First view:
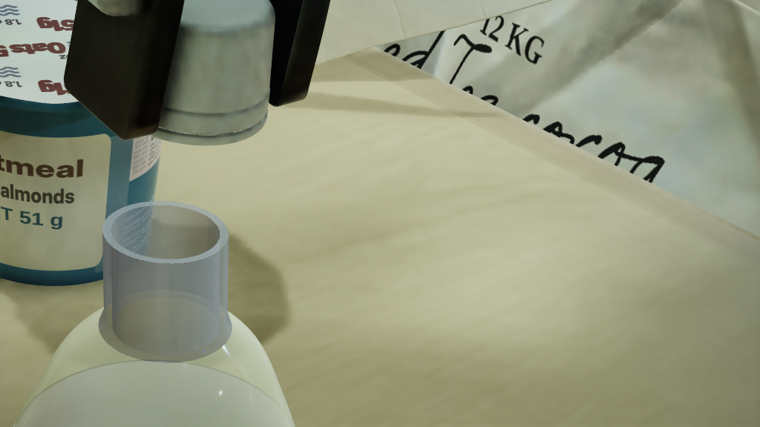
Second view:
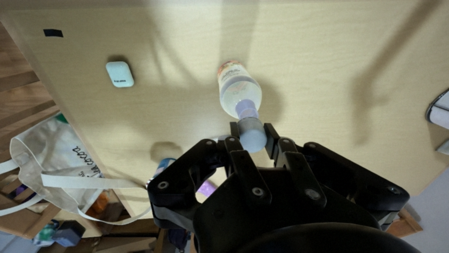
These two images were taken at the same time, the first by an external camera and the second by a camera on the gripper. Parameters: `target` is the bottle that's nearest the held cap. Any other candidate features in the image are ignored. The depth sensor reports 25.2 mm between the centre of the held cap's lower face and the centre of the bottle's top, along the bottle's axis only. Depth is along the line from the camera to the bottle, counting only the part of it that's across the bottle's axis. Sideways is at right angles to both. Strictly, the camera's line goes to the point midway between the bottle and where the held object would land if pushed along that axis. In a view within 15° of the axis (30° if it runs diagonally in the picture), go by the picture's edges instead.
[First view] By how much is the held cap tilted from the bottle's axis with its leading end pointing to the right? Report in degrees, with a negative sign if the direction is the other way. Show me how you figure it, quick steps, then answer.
Leading end at (187, 109)
20 mm back along its center line: (201, 15)
If it were straight, that would be at (192, 14)
The difference has a component of 8.9 px to the right
At about 5.3 px/mm, that's 8.9 / 5.3 = 1.7 mm
Its back end leans asin(1.7 / 20) = 5° that way, so its leading end points to the left
So: -5
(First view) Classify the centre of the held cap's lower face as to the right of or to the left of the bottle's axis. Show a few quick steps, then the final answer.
Leading end at (187, 109), bottle at (165, 231)
Gap along the axis ≈ 25.2 mm
Pushed straight on, it lands at (182, 221)
Its miss has a component of 16.8 px to the right
Scale that way ≈ 5.06 px/mm
Offset = 16.8 / 5.06 = 3.3 mm
So: Right
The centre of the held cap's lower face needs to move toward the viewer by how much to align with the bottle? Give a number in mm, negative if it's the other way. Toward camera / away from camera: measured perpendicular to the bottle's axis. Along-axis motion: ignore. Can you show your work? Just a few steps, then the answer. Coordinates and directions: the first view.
The first view: leading end at (187, 109), bottle at (165, 231)
The second view: leading end at (248, 128), bottle at (248, 116)
Let g be the gap along the axis, d the offset away from the first view's camera, and s the offset to the right in the first view
s ≈ 3.3 mm
In the first view it looks 23.9 mm out along the axis: 0.87 g + 0.5 d = 23.9
In the second view it looks -5.2 mm across the axis (right is positive): -0.9 d - 0.43 s = -5.2
Solving: g = 25.1 mm, d = 4.2 mm
So: 4.2
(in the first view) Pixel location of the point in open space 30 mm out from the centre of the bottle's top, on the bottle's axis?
(171, 95)
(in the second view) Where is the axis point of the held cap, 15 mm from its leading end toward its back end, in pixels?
(250, 136)
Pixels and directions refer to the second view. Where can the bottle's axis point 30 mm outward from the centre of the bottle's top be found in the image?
(254, 130)
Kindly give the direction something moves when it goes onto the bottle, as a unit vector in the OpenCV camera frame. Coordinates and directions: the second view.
[-0.07, -0.54, 0.84]
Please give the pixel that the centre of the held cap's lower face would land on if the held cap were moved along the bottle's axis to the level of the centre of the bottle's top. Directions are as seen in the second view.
(244, 117)
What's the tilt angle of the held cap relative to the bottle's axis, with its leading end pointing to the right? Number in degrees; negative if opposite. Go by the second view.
3
